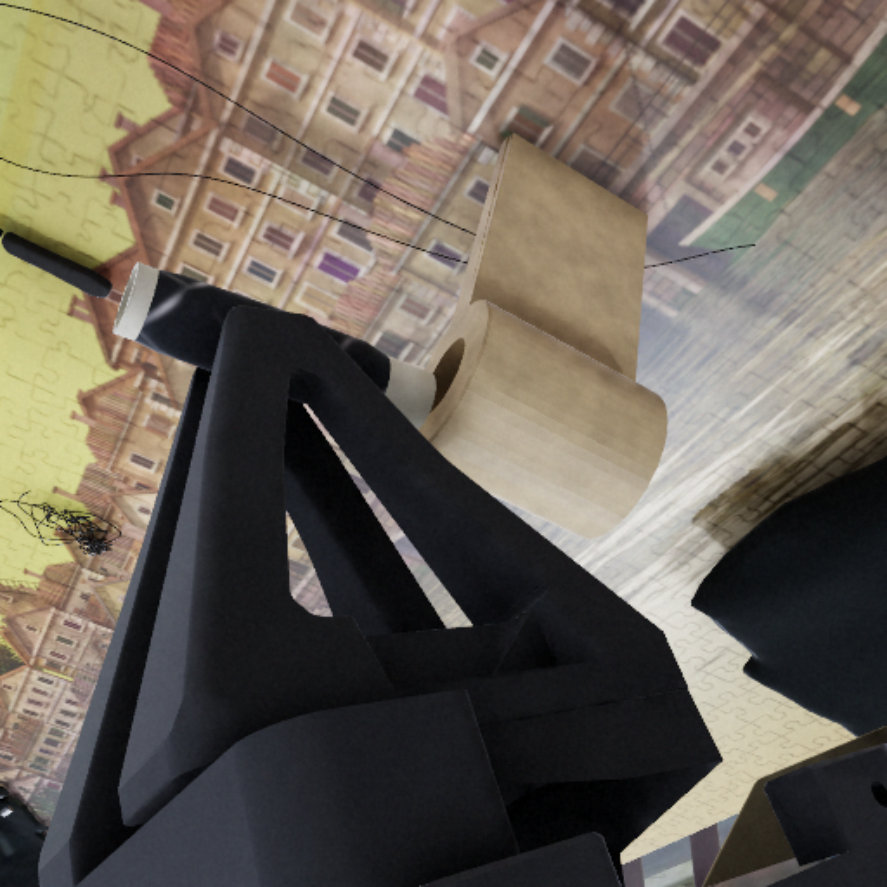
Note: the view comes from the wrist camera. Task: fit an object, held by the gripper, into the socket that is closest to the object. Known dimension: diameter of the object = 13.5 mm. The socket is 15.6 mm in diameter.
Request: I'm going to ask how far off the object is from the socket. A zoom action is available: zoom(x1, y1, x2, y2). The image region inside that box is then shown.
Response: zoom(160, 140, 570, 550)
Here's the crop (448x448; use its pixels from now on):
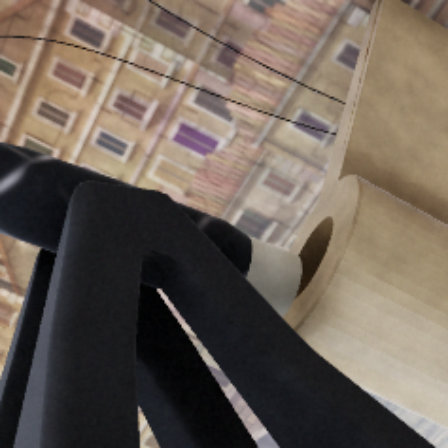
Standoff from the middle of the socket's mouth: 2.9 mm
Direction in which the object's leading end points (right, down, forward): [0.85, 0.29, 0.44]
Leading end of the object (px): [283, 287]
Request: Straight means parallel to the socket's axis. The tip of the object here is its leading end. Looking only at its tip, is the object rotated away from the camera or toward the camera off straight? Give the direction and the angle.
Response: Away from the camera, 10.2°
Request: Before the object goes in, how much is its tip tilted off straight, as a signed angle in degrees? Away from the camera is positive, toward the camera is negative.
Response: +10.2°
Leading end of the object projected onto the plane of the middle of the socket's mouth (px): [298, 294]
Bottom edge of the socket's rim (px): [288, 300]
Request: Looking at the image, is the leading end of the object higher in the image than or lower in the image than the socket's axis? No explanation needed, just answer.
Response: Lower
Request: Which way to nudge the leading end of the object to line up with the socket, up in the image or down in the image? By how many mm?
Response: Up, 6.2 mm
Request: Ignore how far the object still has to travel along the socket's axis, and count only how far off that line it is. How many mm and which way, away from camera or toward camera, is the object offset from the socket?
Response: 4.2 mm toward the camera.
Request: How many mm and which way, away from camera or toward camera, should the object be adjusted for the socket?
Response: 4.2 mm away from the camera.
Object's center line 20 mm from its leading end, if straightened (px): [173, 232]
